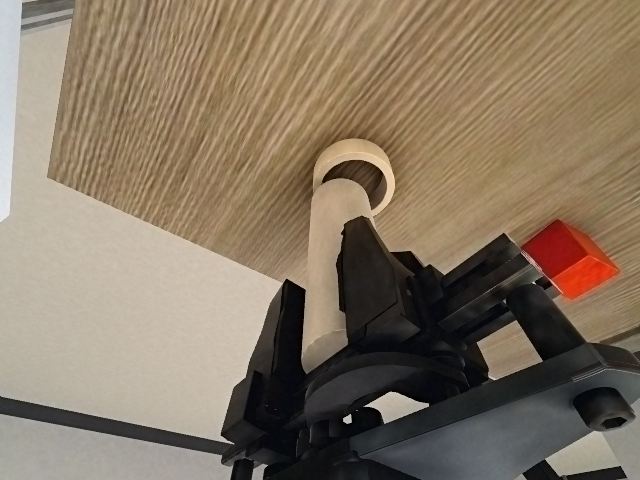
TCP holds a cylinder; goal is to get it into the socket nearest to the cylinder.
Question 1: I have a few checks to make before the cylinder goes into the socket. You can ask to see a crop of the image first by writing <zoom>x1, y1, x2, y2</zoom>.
<zoom>240, 110, 410, 280</zoom>
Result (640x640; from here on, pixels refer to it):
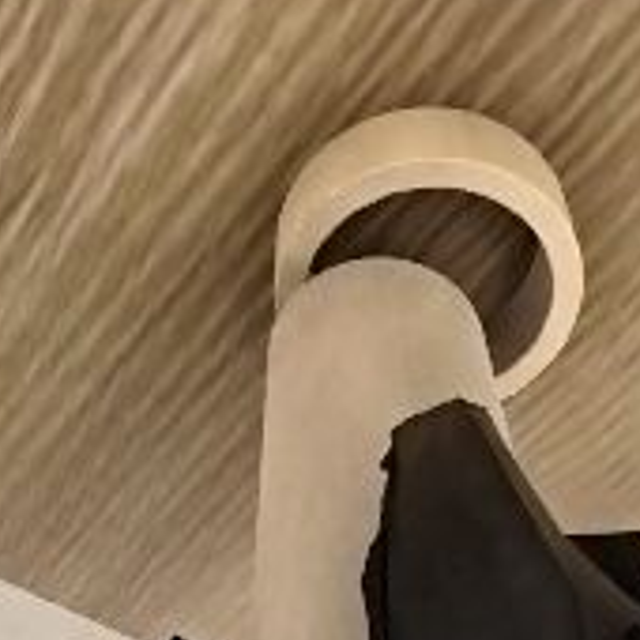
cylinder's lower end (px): (376, 357)
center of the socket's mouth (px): (427, 300)
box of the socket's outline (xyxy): [304, 188, 551, 397]
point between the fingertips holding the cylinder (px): (363, 601)
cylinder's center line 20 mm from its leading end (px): (383, 436)
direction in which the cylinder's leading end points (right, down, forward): [0.01, -0.57, 0.82]
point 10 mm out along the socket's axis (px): (432, 344)
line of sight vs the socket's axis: 33.6 deg
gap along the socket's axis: 3 mm
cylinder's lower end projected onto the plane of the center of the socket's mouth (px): (375, 344)
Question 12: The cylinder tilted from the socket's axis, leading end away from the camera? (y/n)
yes
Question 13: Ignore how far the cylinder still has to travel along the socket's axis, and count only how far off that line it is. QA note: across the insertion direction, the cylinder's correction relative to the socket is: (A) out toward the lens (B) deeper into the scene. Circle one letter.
A
